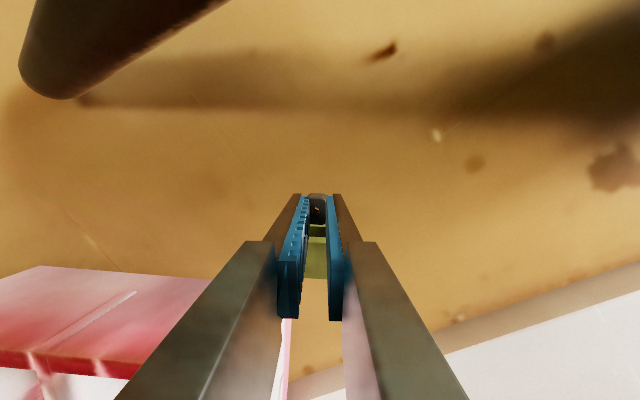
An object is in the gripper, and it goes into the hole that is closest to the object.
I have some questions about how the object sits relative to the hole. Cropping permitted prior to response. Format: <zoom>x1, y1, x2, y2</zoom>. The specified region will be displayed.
<zoom>260, 150, 360, 250</zoom>
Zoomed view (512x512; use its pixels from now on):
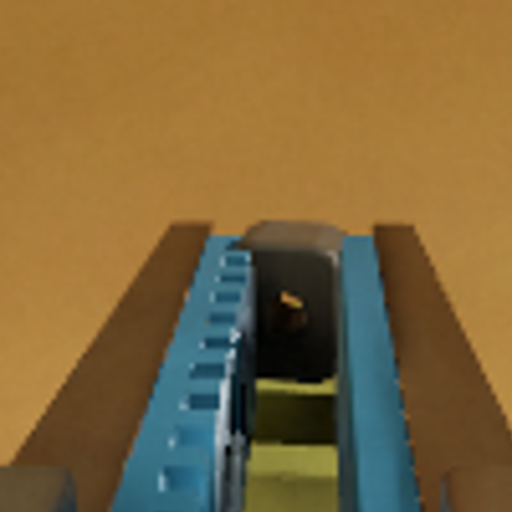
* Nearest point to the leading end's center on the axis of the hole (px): [289, 322]
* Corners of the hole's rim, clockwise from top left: [239, 388], [341, 393], [339, 448], [231, 442]
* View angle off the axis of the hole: 48 deg
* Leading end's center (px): [291, 366]
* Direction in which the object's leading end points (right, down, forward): [0.00, 0.94, 0.33]
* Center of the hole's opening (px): [287, 417]
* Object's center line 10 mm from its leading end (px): [291, 259]
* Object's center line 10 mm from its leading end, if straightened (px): [293, 271]
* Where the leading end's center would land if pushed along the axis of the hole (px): [289, 464]
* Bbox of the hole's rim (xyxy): [231, 388, 341, 448]
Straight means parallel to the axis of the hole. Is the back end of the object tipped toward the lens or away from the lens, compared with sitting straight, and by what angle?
Away from the lens, 13°
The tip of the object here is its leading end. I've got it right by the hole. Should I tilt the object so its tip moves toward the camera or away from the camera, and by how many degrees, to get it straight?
Tip away from the camera, 13°
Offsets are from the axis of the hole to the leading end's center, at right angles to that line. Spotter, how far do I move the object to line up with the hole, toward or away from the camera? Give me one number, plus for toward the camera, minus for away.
-6.6 mm
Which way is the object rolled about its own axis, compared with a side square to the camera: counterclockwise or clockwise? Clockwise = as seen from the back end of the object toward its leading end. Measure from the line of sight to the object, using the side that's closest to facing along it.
Clockwise
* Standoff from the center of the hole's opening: 11.8 mm
